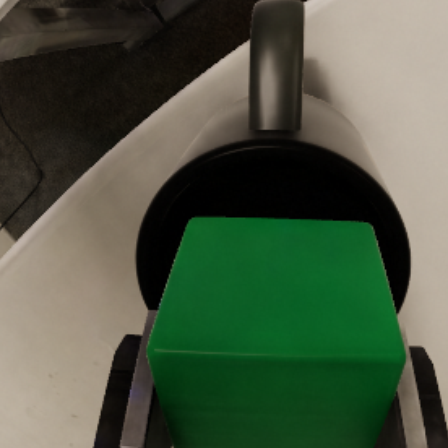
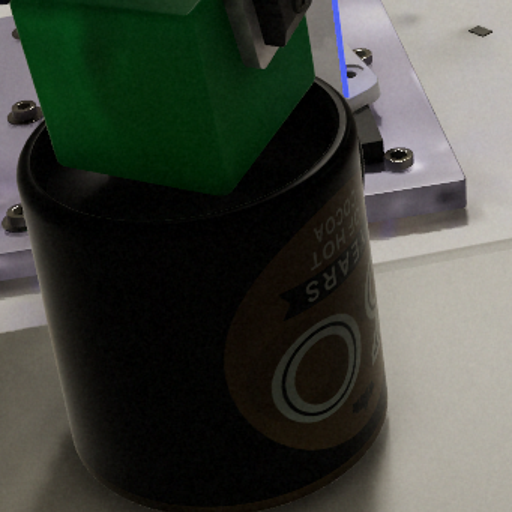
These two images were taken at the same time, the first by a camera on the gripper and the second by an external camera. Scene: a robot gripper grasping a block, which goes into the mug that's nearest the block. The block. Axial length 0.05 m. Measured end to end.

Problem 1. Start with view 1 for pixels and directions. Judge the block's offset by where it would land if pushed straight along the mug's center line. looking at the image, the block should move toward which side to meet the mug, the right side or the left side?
the left side

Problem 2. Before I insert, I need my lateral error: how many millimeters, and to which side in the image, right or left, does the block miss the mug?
2.3 mm, right

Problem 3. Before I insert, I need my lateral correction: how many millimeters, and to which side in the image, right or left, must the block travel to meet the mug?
2.3 mm, left

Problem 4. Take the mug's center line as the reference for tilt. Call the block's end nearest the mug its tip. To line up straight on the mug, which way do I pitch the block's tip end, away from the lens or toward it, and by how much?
Away from the lens, 7°
